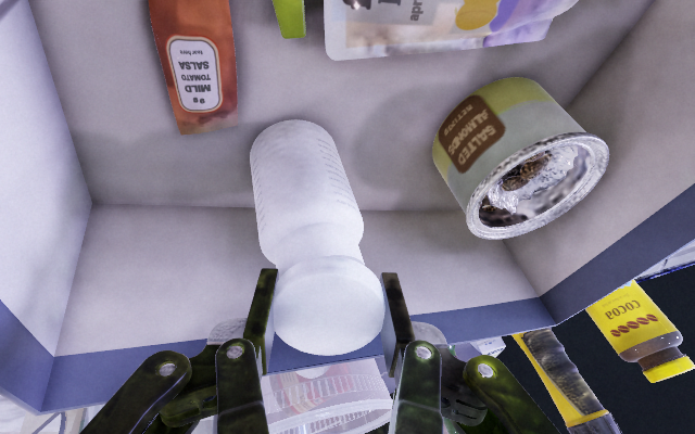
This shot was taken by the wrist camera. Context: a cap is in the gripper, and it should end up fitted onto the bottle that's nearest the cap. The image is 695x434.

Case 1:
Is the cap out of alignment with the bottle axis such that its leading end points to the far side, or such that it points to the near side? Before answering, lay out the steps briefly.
Leading end at (328, 298)
10 mm back along its center line: (328, 316)
If it were straight, that would be at (334, 320)
The difference has a component of 3.4 px to the near side
At about 0.98 px/mm, that's 3.4 / 0.98 = 3.5 mm
Its rear end leans asin(3.5 / 10) = 20° that way, so its leading end points to the far side
Answer: Far side

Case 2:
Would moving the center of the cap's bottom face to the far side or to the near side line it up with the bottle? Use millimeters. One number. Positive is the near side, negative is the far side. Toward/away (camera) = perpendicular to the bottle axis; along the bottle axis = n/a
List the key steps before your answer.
Leading end at (328, 298), bottle at (323, 281)
Gap along the axis ≈ 11.5 mm
Pushed straight on, it lands at (323, 275)
Its miss has a component of 5.0 px to the near side
Scale that way ≈ 1.08 px/mm
Offset = 5.0 / 1.08 = 4.6 mm
Answer: -4.6

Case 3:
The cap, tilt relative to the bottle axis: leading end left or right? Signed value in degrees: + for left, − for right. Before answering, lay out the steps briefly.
Leading end at (328, 298)
10 mm back along its center line: (328, 316)
If it were straight, that would be at (334, 320)
The difference has a component of 4.2 px left
At about 2.46 px/mm, that's 4.2 / 2.46 = 1.7 mm
Its rear end leans asin(1.7 / 10) = 10° that way, so its leading end points right
Answer: -10
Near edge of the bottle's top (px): (318, 257)
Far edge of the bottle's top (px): (328, 300)
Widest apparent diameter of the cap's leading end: 109 px
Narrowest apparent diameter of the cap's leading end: 79 px
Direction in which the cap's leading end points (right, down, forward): [-0.04, -0.52, 0.85]
